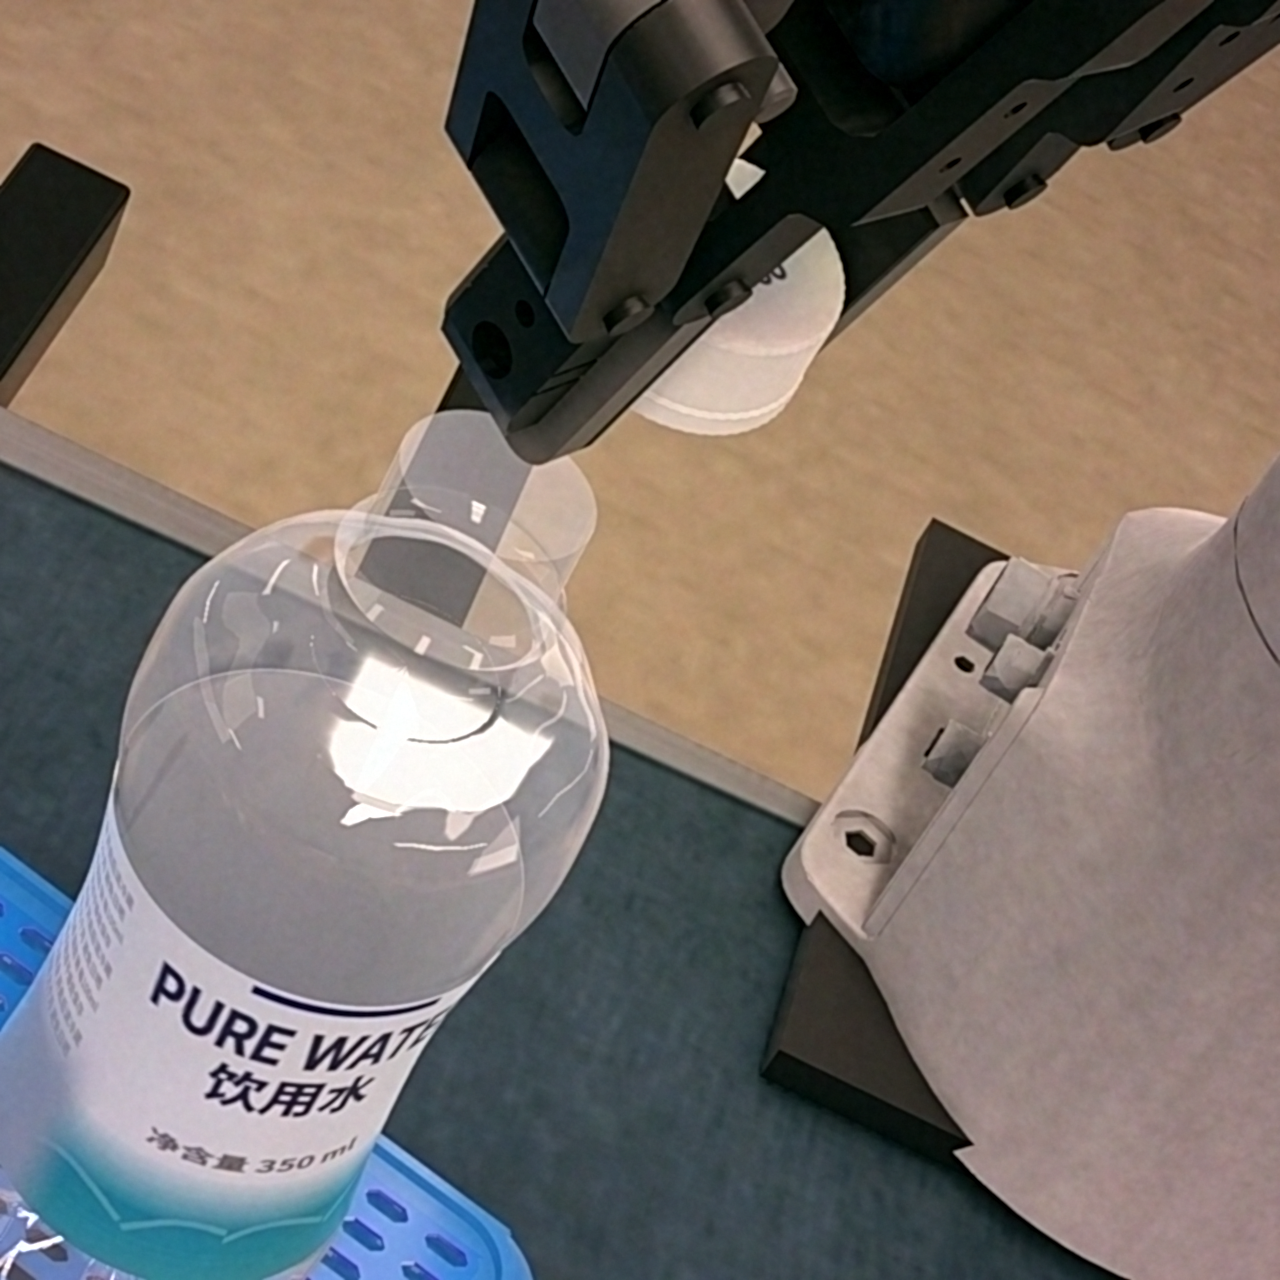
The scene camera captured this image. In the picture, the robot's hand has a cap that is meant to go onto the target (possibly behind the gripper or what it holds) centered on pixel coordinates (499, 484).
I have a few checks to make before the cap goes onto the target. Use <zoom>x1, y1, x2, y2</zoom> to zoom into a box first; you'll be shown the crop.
<zoom>190, 90, 910, 810</zoom>
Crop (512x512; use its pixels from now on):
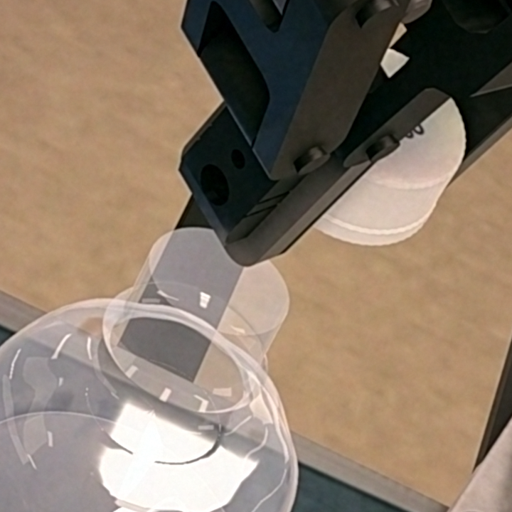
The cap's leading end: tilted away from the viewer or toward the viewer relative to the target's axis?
Away
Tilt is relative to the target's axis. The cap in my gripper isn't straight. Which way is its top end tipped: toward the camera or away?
Toward the camera.
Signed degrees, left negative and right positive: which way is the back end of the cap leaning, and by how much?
+3.4°
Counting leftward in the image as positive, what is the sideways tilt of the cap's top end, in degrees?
-3.4°
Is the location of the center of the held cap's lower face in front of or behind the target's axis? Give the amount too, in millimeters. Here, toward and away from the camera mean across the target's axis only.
5 mm behind
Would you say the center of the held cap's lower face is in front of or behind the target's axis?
Behind
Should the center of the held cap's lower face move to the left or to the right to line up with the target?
Left
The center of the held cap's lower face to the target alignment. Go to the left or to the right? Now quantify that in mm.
10 mm left
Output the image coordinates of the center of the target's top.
[219, 280]
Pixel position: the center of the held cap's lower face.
[345, 169]
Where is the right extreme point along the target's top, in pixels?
[286, 315]
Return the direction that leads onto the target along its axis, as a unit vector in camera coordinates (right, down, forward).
[-0.38, 0.66, 0.64]
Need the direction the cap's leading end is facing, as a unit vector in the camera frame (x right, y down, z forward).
[-0.39, 0.54, 0.75]
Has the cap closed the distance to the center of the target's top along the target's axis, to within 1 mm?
No
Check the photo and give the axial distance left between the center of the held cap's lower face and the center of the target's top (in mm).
28
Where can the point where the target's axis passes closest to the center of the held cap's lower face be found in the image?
[283, 156]
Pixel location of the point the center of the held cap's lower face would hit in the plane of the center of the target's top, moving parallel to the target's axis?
[280, 291]
